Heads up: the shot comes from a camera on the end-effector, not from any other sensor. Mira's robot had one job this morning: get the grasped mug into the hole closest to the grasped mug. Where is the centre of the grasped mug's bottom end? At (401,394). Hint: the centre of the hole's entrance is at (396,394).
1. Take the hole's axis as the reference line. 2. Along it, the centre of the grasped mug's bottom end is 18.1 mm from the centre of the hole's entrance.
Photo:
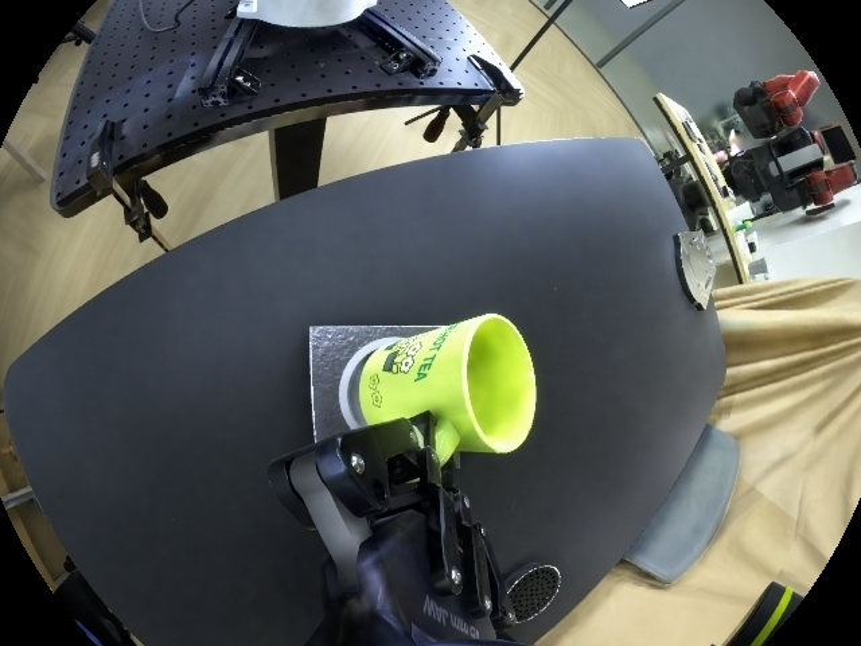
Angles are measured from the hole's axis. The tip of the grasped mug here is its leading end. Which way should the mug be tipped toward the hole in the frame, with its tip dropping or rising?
rising
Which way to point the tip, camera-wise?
Away from the camera.
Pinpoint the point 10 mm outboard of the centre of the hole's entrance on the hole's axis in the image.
(400,394)
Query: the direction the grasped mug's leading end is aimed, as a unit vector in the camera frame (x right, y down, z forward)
[-0.73, 0.22, 0.65]
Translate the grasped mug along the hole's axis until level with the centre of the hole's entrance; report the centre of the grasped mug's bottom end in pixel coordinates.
(395,392)
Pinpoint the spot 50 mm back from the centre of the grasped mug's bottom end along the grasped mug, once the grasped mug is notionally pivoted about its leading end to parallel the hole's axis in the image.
(423,399)
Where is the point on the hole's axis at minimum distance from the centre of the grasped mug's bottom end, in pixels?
(402,395)
